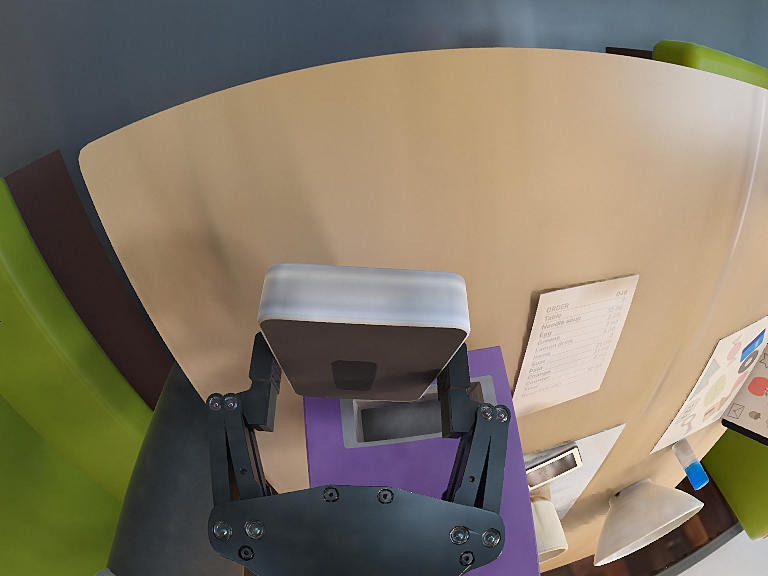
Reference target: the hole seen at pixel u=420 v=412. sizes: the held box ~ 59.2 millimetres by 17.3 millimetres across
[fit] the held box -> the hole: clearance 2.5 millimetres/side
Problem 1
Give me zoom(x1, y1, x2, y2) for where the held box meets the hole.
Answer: zoom(150, 110, 540, 500)
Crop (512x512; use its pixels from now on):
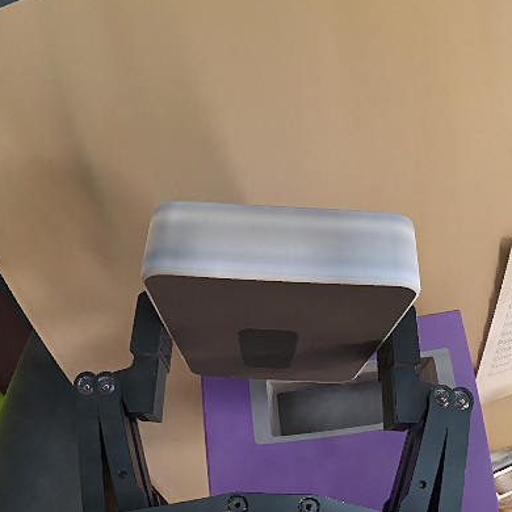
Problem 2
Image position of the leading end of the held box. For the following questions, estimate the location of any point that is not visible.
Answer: x=272, y=357
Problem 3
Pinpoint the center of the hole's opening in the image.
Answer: x=354, y=397
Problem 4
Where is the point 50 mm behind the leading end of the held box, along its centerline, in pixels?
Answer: x=277, y=309
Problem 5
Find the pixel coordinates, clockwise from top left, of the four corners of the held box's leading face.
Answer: x=201, y=331, x=345, y=338, x=346, y=382, x=197, y=376
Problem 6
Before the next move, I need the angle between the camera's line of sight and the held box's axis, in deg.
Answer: 15°
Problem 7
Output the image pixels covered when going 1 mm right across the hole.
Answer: 2.7
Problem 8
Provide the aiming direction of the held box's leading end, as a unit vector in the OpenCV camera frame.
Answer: [-0.09, 0.50, 0.86]
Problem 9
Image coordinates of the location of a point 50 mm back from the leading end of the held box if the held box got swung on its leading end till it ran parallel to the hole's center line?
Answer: x=250, y=316
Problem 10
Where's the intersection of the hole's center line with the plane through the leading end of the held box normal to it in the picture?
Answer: x=355, y=395
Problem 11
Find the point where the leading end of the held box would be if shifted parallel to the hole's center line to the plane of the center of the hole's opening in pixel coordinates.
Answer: x=274, y=361
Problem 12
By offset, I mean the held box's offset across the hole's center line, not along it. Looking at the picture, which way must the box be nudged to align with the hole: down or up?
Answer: Down
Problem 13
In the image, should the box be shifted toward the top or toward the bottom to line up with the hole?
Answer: Toward the bottom
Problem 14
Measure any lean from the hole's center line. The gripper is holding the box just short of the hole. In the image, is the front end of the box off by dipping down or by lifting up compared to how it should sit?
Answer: down
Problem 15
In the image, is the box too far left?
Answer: Yes
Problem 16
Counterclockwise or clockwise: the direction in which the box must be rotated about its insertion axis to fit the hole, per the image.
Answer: counterclockwise
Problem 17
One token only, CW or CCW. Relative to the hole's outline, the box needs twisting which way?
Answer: CCW
